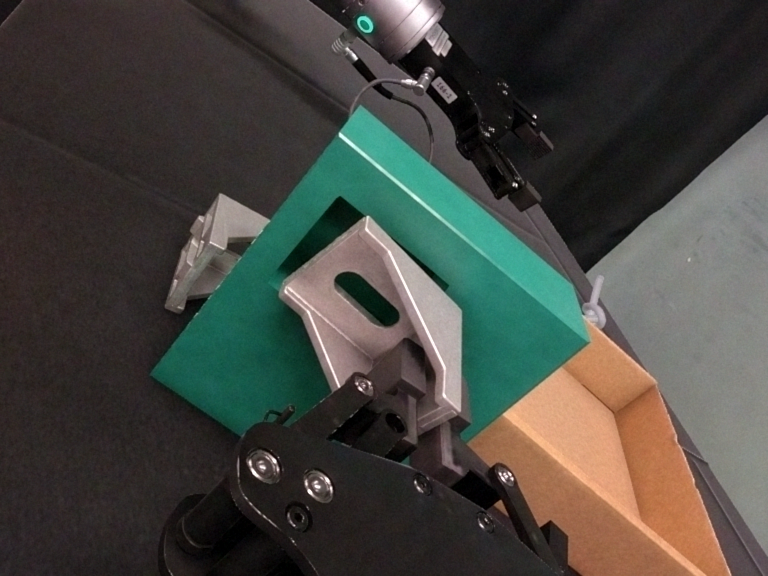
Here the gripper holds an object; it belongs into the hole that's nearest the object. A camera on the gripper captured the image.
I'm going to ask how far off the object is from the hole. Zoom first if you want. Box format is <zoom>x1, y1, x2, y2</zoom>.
<zoom>150, 90, 520, 460</zoom>
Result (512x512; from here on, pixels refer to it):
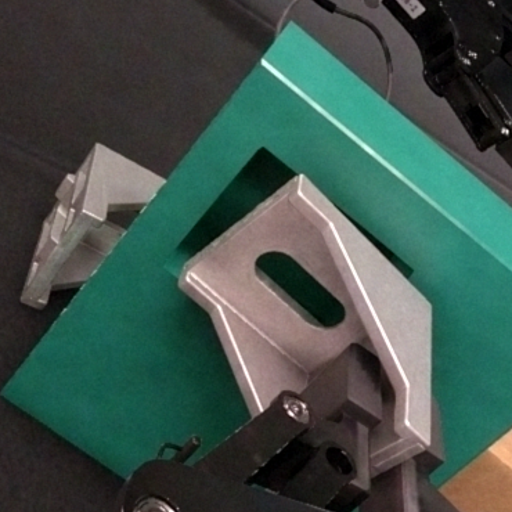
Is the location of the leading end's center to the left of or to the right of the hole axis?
right
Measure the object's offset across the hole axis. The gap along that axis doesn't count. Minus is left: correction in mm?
-4.7 mm
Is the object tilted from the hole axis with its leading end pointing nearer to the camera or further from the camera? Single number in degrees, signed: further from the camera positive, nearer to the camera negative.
-9
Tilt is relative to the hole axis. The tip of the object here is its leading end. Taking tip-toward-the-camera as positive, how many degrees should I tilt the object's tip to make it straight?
-9 degrees
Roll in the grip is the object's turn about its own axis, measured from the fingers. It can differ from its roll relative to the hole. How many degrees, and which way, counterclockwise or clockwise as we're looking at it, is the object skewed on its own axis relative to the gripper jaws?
8 degrees clockwise
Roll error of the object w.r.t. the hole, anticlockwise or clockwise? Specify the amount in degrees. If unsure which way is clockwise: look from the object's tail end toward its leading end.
8° clockwise
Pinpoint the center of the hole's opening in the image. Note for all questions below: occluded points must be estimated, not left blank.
x=290, y=270
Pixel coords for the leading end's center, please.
x=311, y=280
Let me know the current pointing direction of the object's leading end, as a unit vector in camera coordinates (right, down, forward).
[0.12, -0.59, 0.80]
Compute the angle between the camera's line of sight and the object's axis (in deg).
37
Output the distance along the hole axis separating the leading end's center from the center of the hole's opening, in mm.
3.2
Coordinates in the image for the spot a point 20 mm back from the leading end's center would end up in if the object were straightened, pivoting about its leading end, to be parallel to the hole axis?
x=297, y=329
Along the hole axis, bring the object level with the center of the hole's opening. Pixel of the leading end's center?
x=313, y=272
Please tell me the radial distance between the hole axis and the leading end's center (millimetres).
4.9
